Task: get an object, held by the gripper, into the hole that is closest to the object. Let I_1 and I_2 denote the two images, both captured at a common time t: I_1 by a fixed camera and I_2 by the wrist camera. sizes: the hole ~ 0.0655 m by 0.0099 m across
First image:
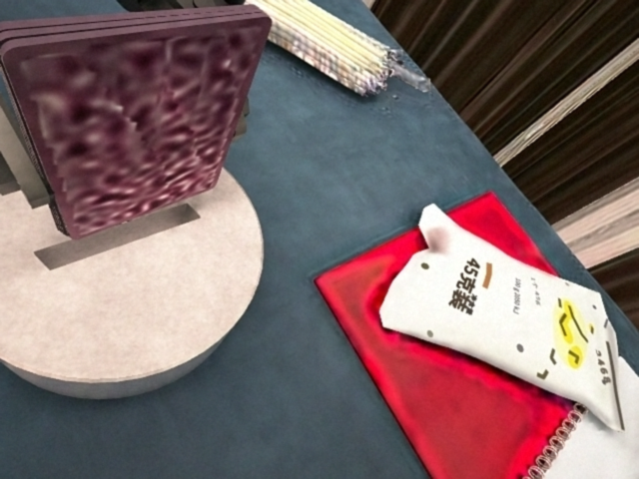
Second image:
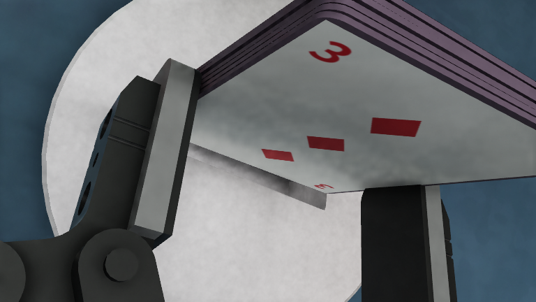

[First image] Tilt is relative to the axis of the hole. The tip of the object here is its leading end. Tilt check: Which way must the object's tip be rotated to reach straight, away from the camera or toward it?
The tip must be rotated 5° toward the camera.
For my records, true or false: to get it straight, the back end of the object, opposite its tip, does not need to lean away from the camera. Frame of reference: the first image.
False
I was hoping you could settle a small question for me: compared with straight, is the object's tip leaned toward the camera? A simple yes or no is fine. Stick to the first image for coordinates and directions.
No
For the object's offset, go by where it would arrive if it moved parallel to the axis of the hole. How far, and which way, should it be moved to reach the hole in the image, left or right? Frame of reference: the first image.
6.2 mm left
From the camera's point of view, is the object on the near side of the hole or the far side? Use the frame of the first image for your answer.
The far side.
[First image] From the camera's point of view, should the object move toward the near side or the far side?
Toward the near side.
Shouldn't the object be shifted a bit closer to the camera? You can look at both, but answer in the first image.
Yes
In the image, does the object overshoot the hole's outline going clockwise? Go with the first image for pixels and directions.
No.
